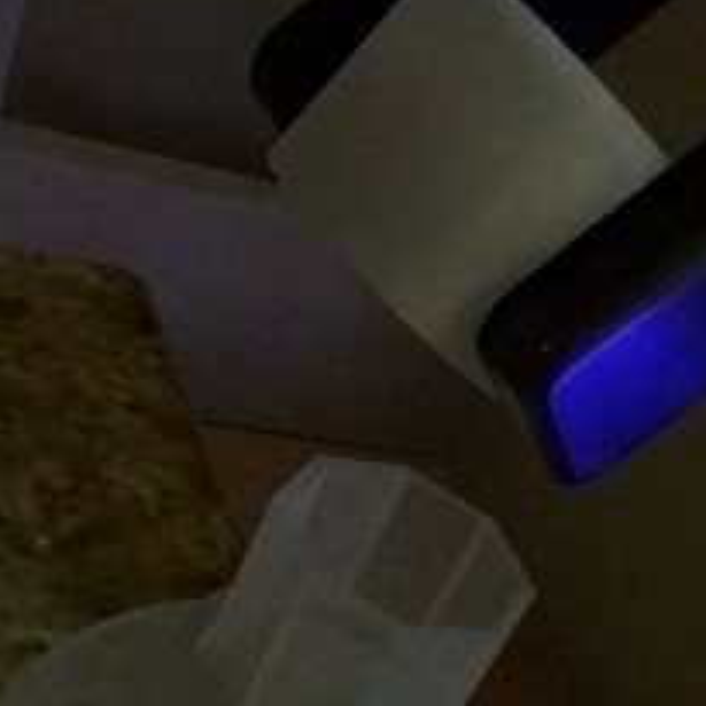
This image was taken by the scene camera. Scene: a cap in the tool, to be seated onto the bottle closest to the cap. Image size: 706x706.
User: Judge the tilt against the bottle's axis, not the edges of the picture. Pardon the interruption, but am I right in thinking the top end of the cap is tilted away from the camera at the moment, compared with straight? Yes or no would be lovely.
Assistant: Yes
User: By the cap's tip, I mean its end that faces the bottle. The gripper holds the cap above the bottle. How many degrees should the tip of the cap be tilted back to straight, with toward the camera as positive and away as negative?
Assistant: -18°
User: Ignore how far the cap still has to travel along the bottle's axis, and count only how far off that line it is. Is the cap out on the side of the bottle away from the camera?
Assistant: Yes
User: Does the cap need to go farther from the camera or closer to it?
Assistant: Closer to the camera, by 10 mm.
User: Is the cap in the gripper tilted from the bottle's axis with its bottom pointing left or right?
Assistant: Left
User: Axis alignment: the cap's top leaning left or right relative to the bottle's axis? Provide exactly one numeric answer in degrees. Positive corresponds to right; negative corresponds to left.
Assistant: 17
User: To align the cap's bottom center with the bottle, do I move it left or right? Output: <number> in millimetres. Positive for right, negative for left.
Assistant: 10
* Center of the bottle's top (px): (407, 546)
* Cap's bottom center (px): (400, 285)
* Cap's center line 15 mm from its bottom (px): (542, 130)
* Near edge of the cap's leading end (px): (396, 314)
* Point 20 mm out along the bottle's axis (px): (527, 332)
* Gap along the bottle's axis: 14 mm
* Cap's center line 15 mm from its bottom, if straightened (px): (487, 101)
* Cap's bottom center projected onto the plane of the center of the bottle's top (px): (331, 430)
